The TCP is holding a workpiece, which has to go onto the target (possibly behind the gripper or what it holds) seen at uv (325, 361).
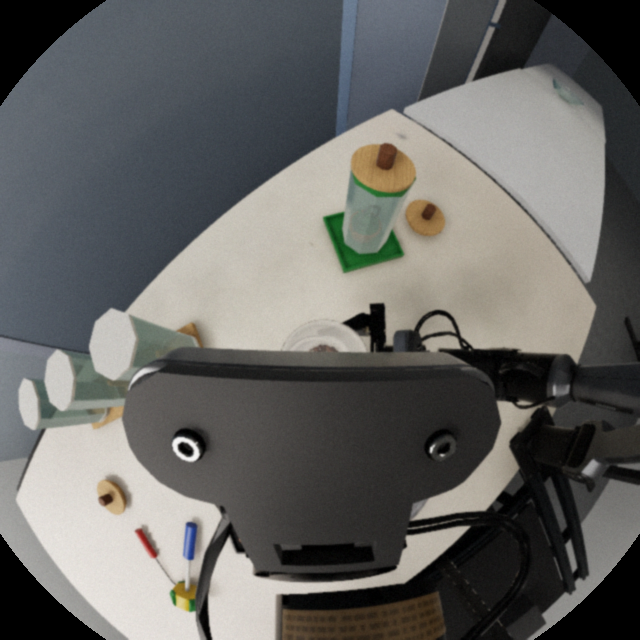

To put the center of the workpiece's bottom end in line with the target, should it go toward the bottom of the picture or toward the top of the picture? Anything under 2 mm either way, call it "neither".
up
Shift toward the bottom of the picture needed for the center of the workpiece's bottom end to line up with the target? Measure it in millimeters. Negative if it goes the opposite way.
-4.6
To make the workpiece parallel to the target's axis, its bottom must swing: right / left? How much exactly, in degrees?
Hard to tell from this view: somewhere between 33 degrees left and 38 degrees right. I'd look again from closer, or from another side.
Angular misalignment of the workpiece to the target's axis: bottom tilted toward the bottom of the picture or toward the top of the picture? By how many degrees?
Hard to tell from this view: probably between 45 degrees up and 26 degrees down. A closer look or another angle would help.
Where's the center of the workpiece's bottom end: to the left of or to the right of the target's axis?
left
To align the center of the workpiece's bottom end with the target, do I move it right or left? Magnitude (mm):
8.2 mm right
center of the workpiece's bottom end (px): (315, 366)
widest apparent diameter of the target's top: 52 px
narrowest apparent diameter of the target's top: 50 px
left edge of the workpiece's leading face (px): (283, 366)
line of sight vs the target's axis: 3 degrees
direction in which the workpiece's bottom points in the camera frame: [-0.06, 0.06, 1.00]
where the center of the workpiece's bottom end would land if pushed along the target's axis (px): (315, 367)
